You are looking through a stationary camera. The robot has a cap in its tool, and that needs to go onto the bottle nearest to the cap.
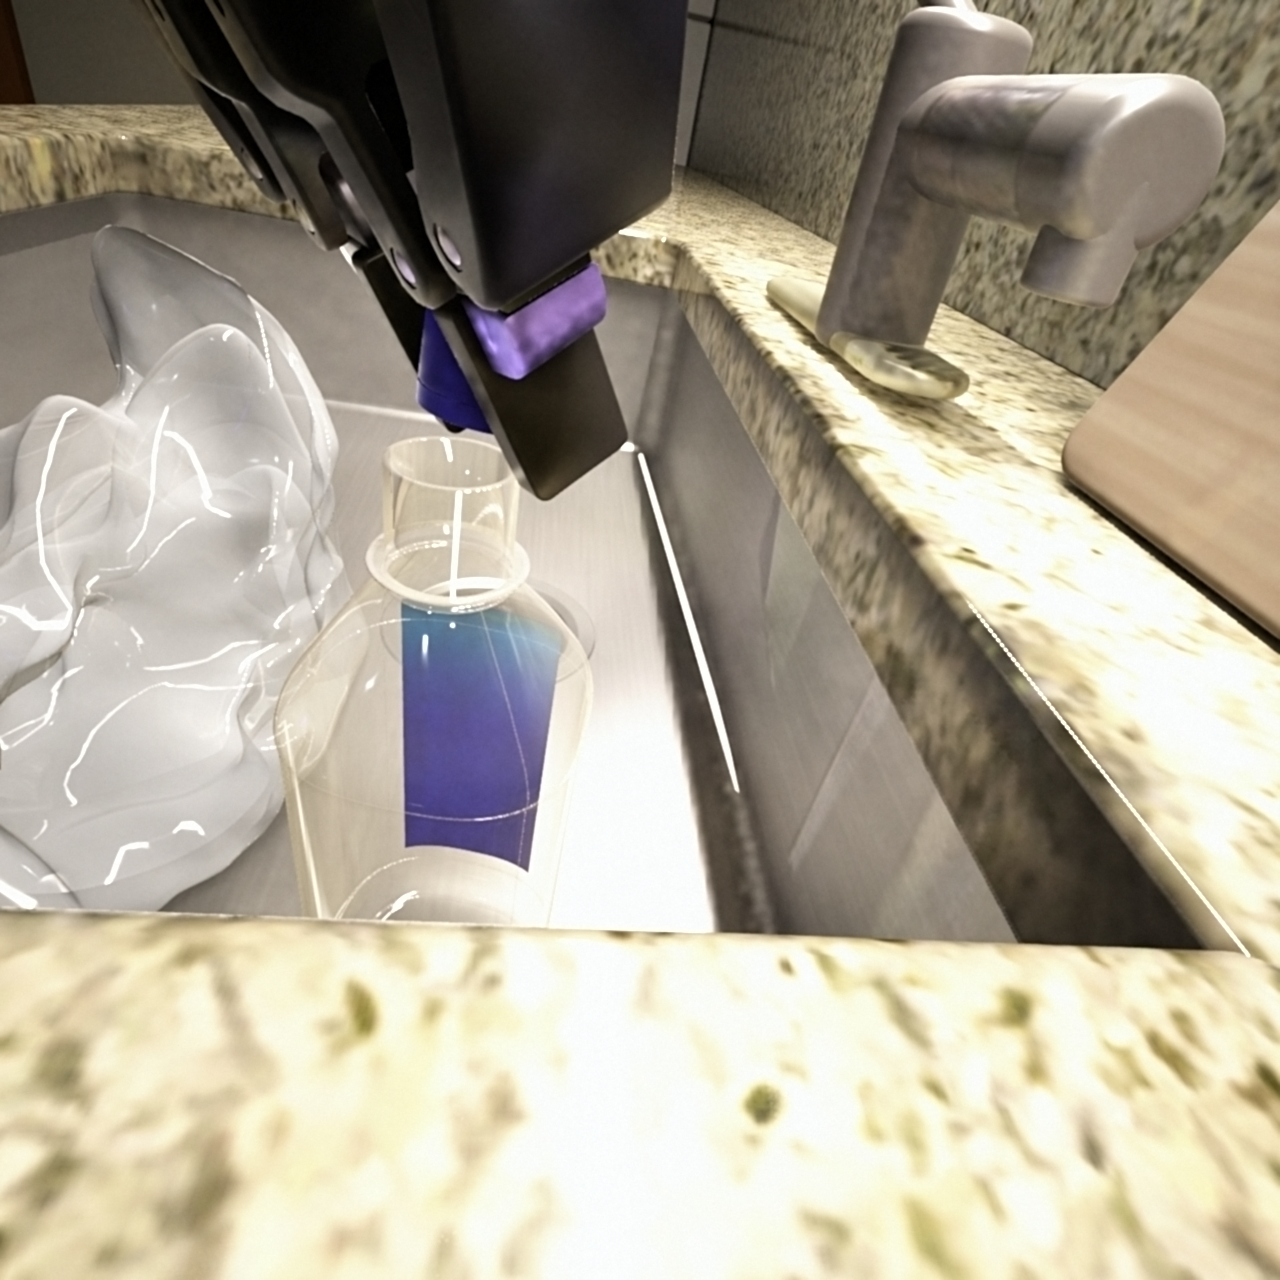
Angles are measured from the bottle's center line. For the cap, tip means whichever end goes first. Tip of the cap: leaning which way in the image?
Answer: Left
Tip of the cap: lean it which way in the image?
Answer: Right
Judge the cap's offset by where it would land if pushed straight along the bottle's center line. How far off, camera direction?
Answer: 6.8 mm too far from the camera.
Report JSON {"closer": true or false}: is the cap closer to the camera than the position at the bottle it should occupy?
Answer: {"closer": false}
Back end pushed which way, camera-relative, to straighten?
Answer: Toward the camera.
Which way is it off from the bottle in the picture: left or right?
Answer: Right
